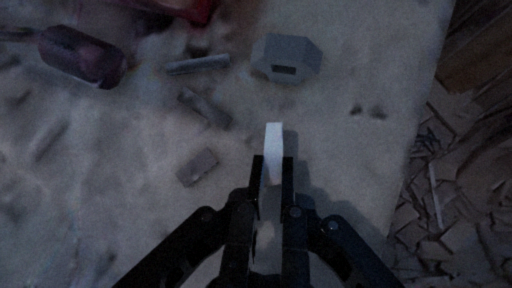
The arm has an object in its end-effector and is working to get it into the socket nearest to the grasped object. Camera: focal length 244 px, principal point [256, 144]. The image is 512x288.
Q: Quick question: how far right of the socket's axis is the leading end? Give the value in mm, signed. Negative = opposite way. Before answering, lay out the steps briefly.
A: Leading end at [274, 121], socket at [283, 69]
Gap along the axis ≈ 35.9 mm
Pushed straight in, it lands at [284, 69]
Its miss has a component of 0.4 px right
Scale that way ≈ 1.48 px/mm
Offset = 0.4 / 1.48 = 0.3 mm
So: 0.3
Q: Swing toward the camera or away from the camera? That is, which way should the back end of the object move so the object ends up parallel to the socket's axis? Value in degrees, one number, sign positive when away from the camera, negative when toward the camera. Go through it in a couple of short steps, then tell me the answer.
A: If it were straight, the object would be seen about 85° from end-on
It's seen about 91° from end-on
Its back end leans 91 - 85 = 6° away from the camera, so its leading end points toward the camera
So: -6
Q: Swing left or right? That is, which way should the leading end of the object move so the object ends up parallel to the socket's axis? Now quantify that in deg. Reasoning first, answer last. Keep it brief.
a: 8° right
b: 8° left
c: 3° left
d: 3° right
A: Leading end at [274, 121]
30 mm back along its center line: [273, 165]
If it were straight, that would be at [266, 165]
The difference has a component of 6.2 px right
At about 1.46 px/mm, that's 6.2 / 1.46 = 4.2 mm
Its back end leans asin(4.2 / 30) = 8° that way, so its leading end points left
So: a
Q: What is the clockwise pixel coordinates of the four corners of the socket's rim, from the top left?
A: [270, 64], [296, 67], [295, 75], [272, 71]
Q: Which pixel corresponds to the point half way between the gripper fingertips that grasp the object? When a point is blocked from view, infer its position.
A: [272, 166]
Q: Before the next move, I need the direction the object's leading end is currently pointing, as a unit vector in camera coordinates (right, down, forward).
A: [0.03, -0.99, -0.12]
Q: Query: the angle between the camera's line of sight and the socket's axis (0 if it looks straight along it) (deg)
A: 74
